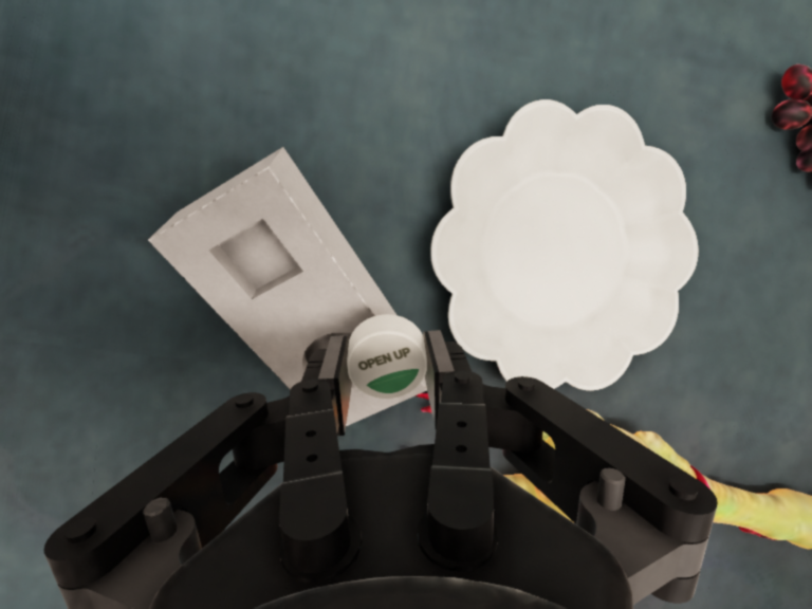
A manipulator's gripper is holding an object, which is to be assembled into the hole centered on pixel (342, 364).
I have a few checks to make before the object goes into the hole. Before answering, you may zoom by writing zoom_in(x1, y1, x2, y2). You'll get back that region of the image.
zoom_in(260, 130, 590, 460)
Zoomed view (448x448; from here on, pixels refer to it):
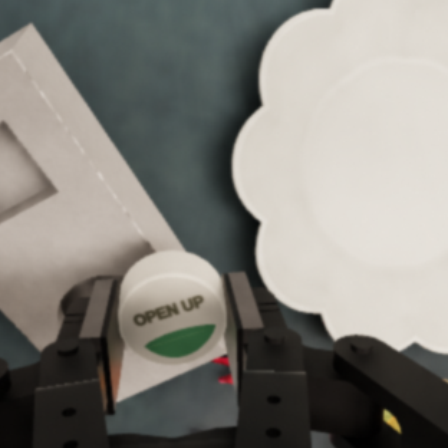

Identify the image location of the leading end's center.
(172,296)

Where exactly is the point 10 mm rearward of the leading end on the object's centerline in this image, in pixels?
(172,314)

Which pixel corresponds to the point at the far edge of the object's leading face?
(169,340)

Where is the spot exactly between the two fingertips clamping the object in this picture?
(172,315)

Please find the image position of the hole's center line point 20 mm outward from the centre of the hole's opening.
(108,359)

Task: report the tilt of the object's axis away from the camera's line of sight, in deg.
31.1

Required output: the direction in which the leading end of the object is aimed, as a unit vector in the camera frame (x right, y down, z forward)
[-0.05, -0.43, 0.90]

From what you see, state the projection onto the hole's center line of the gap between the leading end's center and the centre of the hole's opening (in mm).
18.0

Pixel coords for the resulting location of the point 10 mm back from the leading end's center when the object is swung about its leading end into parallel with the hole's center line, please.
(173,318)

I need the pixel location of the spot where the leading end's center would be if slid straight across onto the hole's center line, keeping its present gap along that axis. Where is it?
(108,355)

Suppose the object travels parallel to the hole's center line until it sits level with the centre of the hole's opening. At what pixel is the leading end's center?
(170,262)

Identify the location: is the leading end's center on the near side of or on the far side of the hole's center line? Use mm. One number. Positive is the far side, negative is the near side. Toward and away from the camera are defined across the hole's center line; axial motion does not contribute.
-23.9

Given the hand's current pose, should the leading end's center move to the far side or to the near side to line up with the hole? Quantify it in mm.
23.9 mm to the far side

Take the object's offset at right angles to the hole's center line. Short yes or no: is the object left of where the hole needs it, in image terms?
No

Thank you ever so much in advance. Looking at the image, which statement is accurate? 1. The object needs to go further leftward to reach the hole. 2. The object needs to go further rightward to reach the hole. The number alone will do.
1

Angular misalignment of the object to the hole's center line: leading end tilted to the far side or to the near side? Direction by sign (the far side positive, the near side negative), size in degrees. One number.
6.7

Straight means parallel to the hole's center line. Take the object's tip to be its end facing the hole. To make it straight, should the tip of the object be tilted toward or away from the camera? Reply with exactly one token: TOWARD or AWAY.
TOWARD
